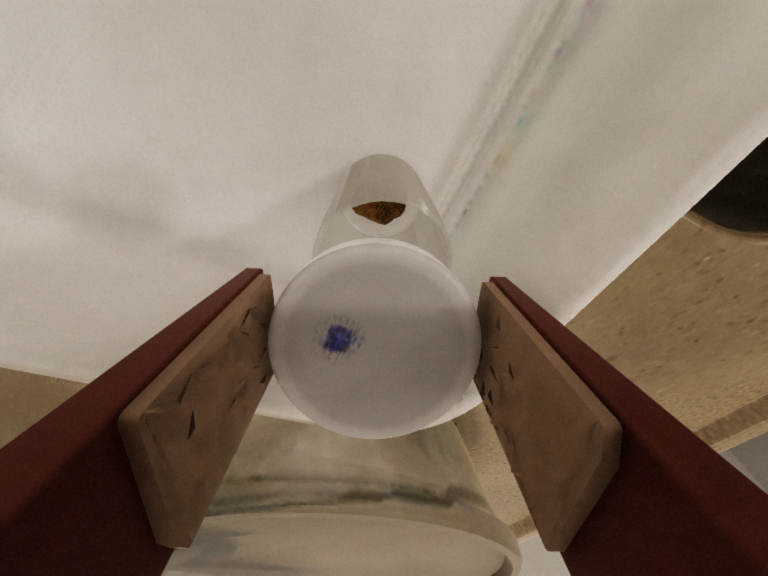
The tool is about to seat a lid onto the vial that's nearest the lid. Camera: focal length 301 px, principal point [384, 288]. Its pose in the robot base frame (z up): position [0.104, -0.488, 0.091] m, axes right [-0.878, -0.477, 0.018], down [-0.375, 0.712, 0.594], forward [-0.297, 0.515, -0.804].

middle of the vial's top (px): [382, 266]
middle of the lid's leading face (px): [375, 333]
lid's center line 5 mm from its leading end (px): [375, 343]
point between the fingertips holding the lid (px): [375, 321]
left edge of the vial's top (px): [311, 267]
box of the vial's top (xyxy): [311, 197, 453, 318]
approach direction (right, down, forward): [-0.02, -0.59, 0.80]
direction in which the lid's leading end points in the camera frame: [-0.03, -0.27, 0.96]
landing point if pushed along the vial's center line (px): [376, 278]
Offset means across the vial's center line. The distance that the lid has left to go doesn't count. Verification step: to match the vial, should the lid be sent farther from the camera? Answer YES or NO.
NO
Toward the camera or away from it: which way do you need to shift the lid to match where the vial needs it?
Toward
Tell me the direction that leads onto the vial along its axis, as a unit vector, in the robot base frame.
[0.00, 0.00, -1.00]
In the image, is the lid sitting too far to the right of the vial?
No
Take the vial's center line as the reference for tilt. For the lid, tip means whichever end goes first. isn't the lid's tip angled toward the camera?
no
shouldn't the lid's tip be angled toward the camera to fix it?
yes
